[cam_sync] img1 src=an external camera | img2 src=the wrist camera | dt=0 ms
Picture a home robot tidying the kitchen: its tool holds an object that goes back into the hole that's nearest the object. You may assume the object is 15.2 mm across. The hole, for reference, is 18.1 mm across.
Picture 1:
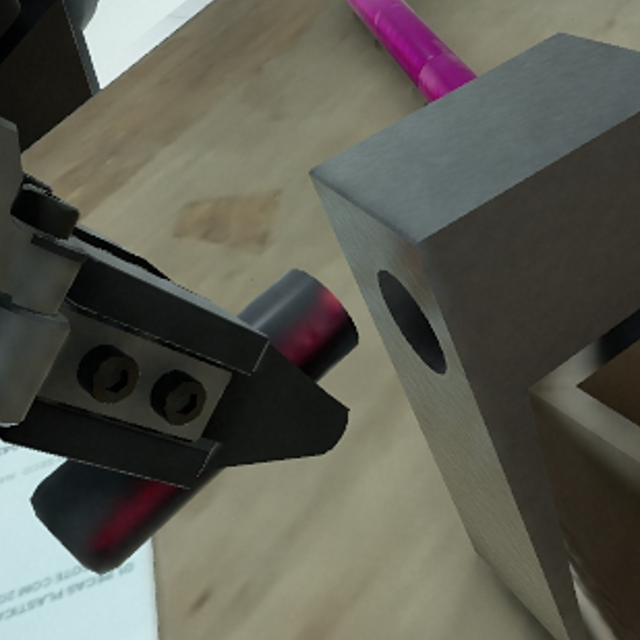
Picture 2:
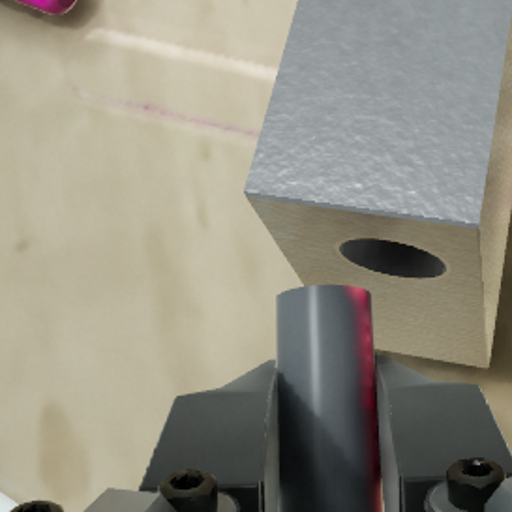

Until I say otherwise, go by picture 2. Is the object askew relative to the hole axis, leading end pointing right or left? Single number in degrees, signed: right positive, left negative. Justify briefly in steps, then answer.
Leading end at (323, 297)
30 mm back along its center line: (329, 499)
If it were straight, that would be at (278, 494)
The difference has a component of 51.7 px right
At about 6.86 px/mm, that's 51.7 / 6.86 = 7.5 mm
Its tail end leans asin(7.5 / 30) = 14° that way, so its leading end points left
Answer: -14
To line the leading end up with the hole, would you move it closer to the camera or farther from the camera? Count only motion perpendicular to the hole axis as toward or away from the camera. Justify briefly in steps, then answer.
Picture 2: leading end at (323, 297), hole at (392, 259)
Picture 1: leading end at (322, 308), hole at (411, 322)
Let g be the gap along the axis, d the offset away from picture 2's camera, and s the offset to the right in picture 2
s ≈ -9.8 mm
In picture 2 it looks 8.1 mm out along the axis: 0.95 g + 0.31 d + 0.01 s = 8.1
In picture 1 it looks -8.8 mm across the axis (down is positive): 0.69 d + 0.72 s = -8.8
Solving: g = 9.5 mm, d = -2.5 mm
Answer: farther
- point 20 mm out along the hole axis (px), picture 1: (295, 393)
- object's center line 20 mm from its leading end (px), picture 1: (223, 396)
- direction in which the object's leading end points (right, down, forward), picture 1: [0.67, -0.63, 0.40]
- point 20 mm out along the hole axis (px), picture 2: (368, 379)
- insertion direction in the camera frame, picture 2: [0.21, -0.88, 0.42]
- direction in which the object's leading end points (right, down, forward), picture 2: [-0.04, -0.91, 0.41]
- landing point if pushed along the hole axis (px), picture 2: (335, 242)
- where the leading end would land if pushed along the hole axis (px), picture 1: (374, 277)
